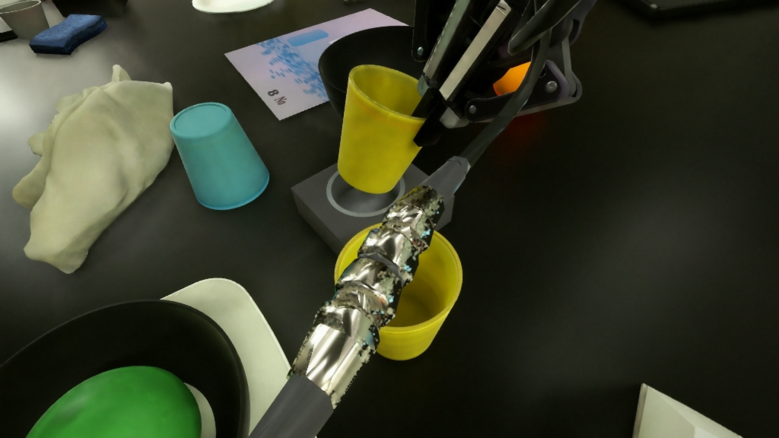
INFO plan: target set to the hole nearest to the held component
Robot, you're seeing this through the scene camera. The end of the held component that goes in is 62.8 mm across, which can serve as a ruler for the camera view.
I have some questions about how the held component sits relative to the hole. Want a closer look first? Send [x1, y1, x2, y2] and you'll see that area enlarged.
[280, 50, 500, 270]
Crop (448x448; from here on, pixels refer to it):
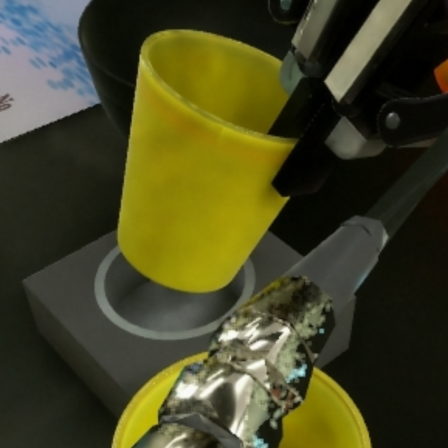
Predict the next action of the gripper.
Tilt the held component's upper end 22 degrees left and 5 degrees towards the camera, pivoting on its leading end. Shift the held component 2.3 mm left and 4.9 mm towards the camera. Then guide it straight in.
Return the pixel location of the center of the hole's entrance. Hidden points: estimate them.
(174, 278)
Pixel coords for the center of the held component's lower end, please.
(176, 252)
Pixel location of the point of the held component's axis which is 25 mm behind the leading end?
(194, 207)
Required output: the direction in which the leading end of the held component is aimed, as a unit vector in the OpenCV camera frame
[-0.34, 0.69, 0.64]
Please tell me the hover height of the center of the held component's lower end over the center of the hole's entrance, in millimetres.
11.0
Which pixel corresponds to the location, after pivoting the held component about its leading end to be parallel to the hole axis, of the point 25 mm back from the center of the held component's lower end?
(172, 208)
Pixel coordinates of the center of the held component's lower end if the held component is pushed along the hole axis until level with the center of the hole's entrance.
(178, 270)
